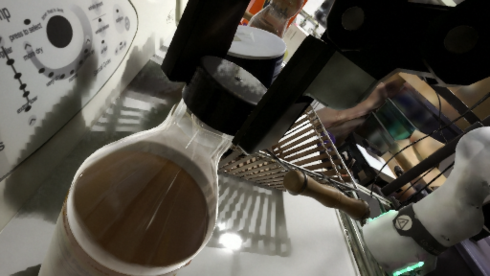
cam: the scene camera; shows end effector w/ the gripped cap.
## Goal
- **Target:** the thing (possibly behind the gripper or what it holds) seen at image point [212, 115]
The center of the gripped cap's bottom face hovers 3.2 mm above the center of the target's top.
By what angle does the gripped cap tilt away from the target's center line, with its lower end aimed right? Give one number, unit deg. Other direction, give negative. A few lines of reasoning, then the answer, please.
Lower end at [220, 109]
10 mm back along its center line: [234, 87]
If it were straight, that would be at [235, 88]
The difference has a component of 2.1 px left
At about 2.91 px/mm, that's 2.1 / 2.91 = 0.7 mm
Its tail end leans asin(0.7 / 10) = 4° that way, so its lower end points right
So: 4
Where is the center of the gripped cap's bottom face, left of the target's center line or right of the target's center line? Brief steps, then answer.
Lower end at [220, 109], target at [212, 115]
Gap along the axis ≈ 3.2 mm
Pushed straight on, it lands at [216, 115]
Its miss has a component of 3.3 px right
Scale that way ≈ 2.73 px/mm
Offset = 3.3 / 2.73 = 1.2 mm
So: Right
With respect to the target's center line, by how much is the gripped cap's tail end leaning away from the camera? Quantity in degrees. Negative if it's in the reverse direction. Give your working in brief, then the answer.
If it were straight, the gripped cap would be seen about 61° from end-on
It's seen about 63° from end-on
Its tail end leans 63 - 61 = 2° away from the camera, so its lower end points towards the camera
So: 2
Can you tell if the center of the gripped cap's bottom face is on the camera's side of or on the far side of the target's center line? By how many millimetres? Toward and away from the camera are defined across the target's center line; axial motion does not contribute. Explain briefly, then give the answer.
Lower end at [220, 109], target at [212, 115]
Gap along the axis ≈ 3.2 mm
Pushed straight on, it lands at [216, 115]
Its miss has a component of 2.4 px away from the camera
Scale that way ≈ 1.39 px/mm
Offset = 2.4 / 1.39 = 1.7 mm
So: 1.7 mm to the far side
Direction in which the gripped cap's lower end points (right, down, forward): [-0.51, 0.71, 0.49]
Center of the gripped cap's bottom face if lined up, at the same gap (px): [216, 109]
